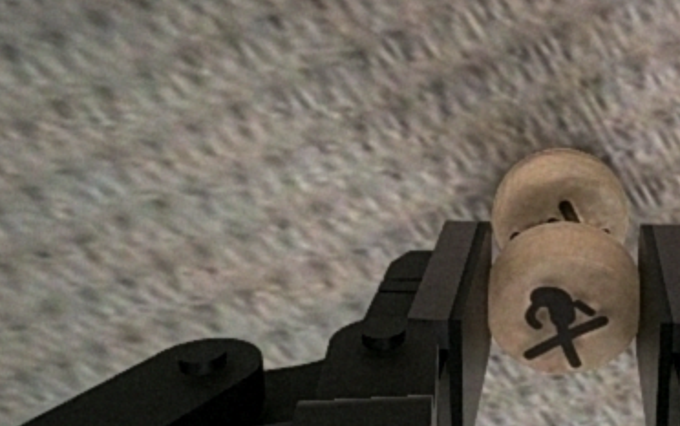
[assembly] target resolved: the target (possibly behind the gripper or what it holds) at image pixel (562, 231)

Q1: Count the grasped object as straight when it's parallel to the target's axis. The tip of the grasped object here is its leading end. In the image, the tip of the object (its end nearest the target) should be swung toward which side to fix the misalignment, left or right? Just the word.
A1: left
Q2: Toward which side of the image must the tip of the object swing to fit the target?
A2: Left
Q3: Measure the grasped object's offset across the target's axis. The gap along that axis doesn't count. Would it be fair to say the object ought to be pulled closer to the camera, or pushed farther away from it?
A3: pushed
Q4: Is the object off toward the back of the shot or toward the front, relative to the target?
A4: Toward the front
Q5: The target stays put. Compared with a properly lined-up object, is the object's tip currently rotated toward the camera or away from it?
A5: The tip is rotated 3° toward the camera.
